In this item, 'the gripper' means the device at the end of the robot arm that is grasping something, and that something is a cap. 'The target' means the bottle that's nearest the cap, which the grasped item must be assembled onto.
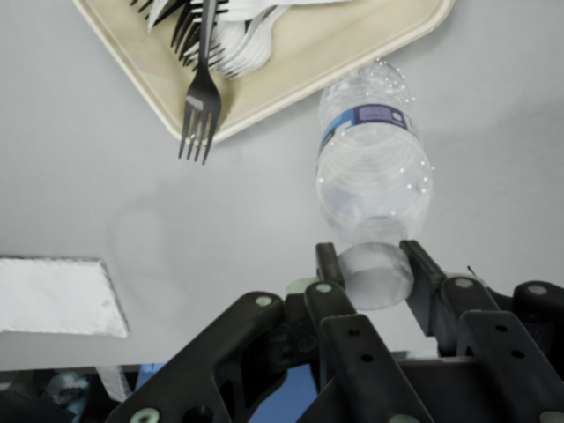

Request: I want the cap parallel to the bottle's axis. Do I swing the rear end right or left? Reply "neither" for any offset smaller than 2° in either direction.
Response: left
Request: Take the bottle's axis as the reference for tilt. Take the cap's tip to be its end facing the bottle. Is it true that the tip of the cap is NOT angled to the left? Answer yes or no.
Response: no
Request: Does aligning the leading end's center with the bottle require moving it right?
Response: yes
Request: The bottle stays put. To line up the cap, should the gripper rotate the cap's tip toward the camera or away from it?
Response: Rotate the tip 12° away from the camera.
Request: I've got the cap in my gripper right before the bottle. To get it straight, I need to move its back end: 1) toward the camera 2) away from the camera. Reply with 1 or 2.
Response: 1
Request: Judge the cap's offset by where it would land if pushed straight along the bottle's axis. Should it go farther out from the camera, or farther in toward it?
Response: Farther out from the camera, 7.3 mm.
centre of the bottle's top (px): (380, 251)
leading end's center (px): (369, 265)
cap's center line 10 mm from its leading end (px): (373, 286)
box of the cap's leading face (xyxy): [331, 240, 407, 287]
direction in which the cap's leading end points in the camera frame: [-0.02, -0.71, 0.71]
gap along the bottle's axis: 16.9 mm
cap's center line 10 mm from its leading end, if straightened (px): (370, 283)
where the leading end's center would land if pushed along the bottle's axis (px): (367, 238)
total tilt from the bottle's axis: 13°
